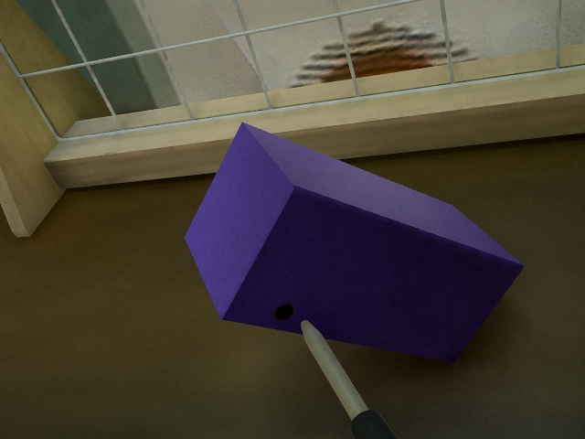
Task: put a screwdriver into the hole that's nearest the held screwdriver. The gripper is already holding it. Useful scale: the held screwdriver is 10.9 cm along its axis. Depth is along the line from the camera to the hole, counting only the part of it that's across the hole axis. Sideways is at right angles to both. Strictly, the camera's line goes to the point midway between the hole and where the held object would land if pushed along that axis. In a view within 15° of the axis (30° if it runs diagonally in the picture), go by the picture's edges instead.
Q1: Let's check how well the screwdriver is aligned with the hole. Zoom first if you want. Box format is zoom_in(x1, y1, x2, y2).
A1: zoom_in(230, 280, 360, 410)
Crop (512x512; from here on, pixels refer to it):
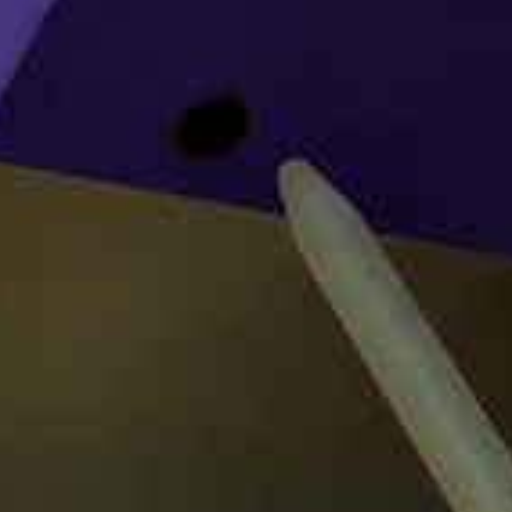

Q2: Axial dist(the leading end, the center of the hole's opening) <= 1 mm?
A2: No

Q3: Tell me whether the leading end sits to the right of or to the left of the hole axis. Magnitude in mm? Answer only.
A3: Right, 3.3 mm
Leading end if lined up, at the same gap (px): [242, 180]

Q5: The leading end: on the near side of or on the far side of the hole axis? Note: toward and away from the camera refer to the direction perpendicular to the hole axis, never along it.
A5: Far side
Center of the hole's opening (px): [212, 128]
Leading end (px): [292, 171]

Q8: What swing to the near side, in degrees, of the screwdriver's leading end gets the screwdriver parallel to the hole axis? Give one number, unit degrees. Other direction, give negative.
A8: -2.1
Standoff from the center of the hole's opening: 5.8 mm
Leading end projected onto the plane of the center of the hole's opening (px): [261, 120]
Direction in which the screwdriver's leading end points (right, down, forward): [-0.38, -0.53, 0.76]
